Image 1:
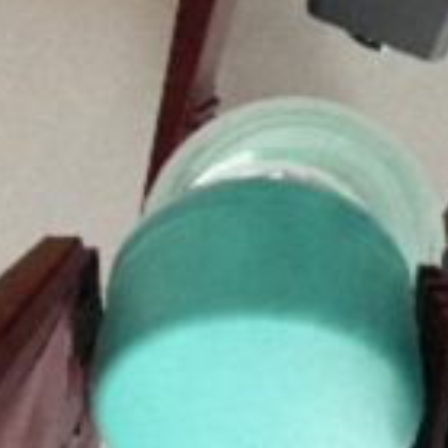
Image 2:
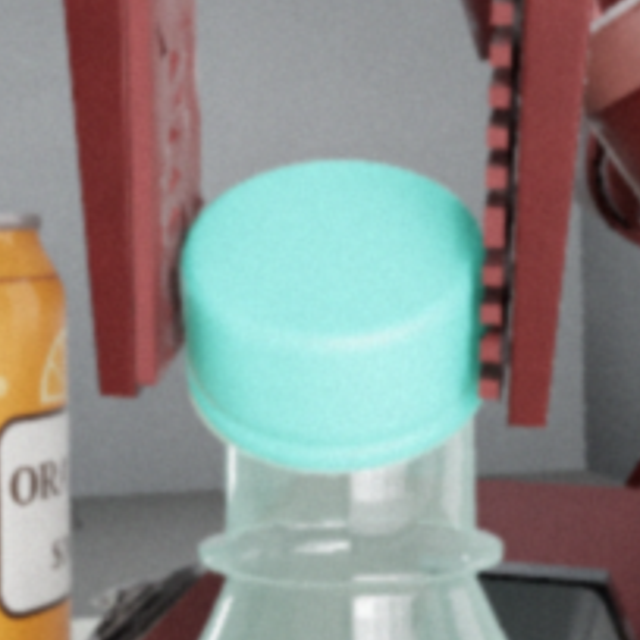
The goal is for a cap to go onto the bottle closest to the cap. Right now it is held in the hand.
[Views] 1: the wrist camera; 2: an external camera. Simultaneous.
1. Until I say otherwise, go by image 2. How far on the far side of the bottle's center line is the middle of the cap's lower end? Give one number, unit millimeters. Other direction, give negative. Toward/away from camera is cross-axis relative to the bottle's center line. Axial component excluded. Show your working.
Leading end at (338, 365), bottle at (350, 540)
Gap along the axis ≈ 19.6 mm
Pushed straight on, it lands at (341, 544)
Its miss has a component of 3.6 px toward the camera
Scale that way ≈ 1.66 px/mm
Offset = 3.6 / 1.66 = 2.2 mm
Answer: -2.2

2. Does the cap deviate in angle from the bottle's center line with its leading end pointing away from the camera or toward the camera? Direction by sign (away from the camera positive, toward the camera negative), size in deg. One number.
37

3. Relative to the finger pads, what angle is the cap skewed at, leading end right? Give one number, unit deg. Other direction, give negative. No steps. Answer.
0

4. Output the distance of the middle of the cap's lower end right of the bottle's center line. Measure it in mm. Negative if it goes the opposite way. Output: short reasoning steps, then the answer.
Leading end at (338, 365), bottle at (350, 540)
Gap along the axis ≈ 19.6 mm
Pushed straight on, it lands at (341, 544)
Its miss has a component of 9.3 px left
Scale that way ≈ 9.06 px/mm
Offset = 9.3 / 9.06 = 1.0 mm
Answer: -1.0
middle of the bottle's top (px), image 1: (276, 274)
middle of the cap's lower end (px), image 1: (259, 305)
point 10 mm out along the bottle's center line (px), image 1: (271, 279)
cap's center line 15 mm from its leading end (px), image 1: (254, 411)
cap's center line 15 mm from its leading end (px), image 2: (333, 258)
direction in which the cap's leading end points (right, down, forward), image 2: [0.05, 0.80, 0.60]
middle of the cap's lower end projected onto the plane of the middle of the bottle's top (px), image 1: (270, 290)

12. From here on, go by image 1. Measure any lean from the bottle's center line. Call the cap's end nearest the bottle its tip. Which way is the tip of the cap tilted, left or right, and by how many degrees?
Left, 2 degrees
